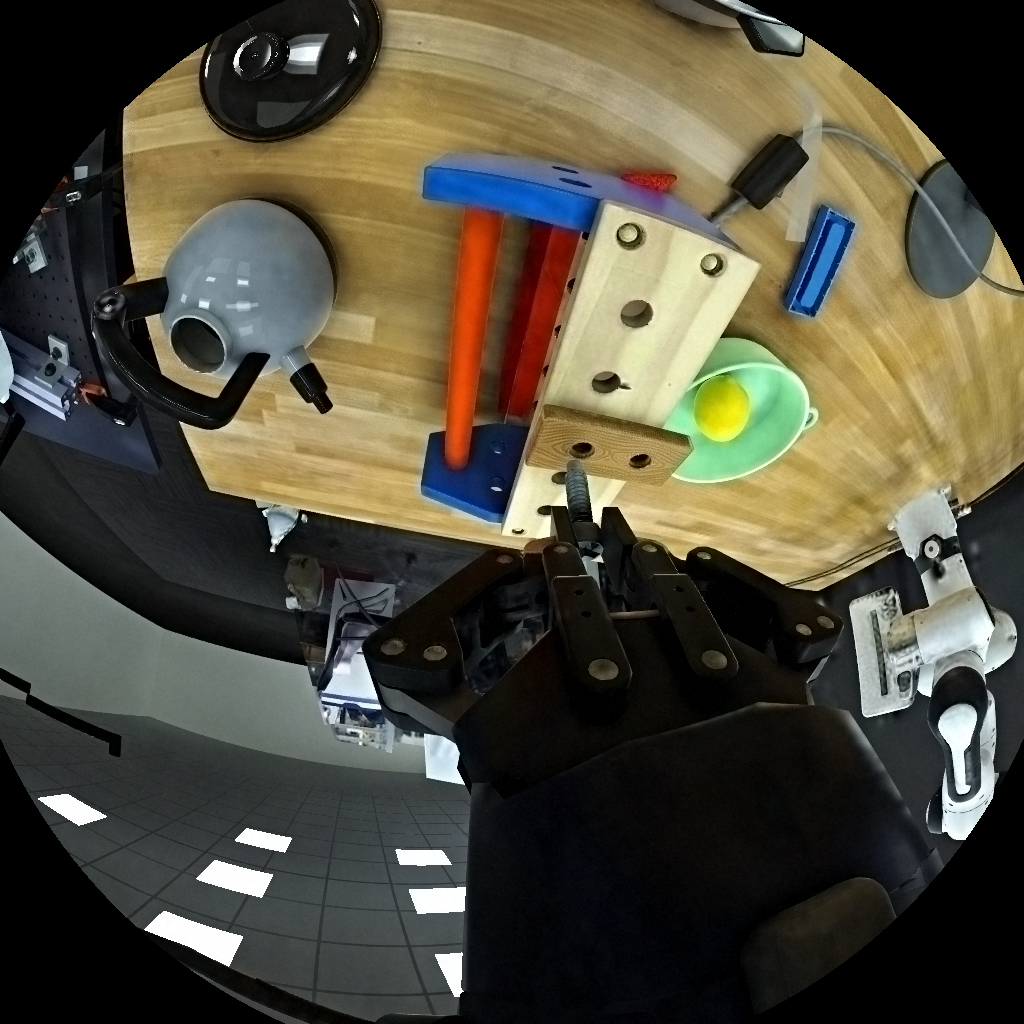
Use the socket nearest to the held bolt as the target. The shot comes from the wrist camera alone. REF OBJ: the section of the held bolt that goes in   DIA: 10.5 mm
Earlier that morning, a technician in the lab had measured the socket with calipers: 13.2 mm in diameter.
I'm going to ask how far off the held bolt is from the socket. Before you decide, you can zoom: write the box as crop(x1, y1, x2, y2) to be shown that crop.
crop(500, 410, 640, 550)
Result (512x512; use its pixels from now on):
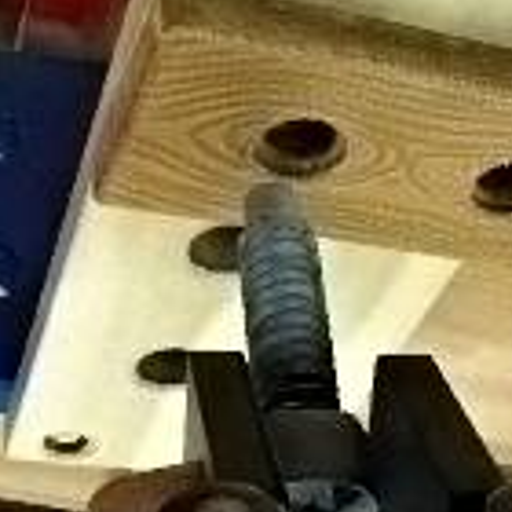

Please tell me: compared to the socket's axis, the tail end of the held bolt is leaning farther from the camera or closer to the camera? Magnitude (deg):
closer, 6 degrees

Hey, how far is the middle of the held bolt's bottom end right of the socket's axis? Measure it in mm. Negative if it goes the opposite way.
-5

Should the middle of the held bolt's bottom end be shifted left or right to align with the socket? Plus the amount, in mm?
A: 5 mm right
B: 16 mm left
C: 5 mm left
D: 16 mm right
A

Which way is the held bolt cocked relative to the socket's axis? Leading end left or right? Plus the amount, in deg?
left, 1 degree

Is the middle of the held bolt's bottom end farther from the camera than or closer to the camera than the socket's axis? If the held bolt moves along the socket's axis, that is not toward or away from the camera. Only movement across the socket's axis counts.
closer

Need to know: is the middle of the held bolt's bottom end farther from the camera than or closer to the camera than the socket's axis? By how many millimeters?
closer, 2 mm
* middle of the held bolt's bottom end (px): (271, 201)
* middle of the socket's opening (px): (300, 150)
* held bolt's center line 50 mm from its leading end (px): (307, 503)
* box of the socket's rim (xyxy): [255, 121, 344, 178]
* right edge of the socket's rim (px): (345, 145)
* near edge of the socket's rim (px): (296, 121)
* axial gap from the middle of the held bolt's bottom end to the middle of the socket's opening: 10 mm
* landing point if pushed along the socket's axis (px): (264, 145)
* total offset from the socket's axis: 5 mm
